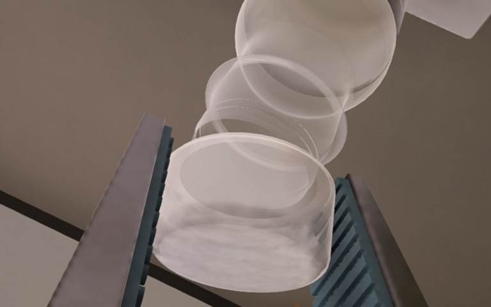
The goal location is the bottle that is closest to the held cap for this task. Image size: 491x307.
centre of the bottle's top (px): [252, 159]
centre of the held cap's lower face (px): [247, 184]
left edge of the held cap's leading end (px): [163, 164]
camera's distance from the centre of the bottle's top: 11.4 cm
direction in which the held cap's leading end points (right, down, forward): [0.11, -0.80, 0.60]
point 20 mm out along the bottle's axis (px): [221, 219]
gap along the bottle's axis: 8.1 mm
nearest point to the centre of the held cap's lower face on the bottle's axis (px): [240, 182]
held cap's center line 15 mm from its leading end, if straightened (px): [224, 233]

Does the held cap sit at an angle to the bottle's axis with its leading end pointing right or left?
left

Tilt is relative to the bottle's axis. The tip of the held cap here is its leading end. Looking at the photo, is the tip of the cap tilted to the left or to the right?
To the left.

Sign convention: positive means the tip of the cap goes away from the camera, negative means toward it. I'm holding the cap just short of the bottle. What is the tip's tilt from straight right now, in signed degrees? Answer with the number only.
-2

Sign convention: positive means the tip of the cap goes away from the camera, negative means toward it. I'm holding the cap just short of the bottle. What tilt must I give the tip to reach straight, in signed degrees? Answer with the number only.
2

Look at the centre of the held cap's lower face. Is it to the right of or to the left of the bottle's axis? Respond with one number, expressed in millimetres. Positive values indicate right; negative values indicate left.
1.9
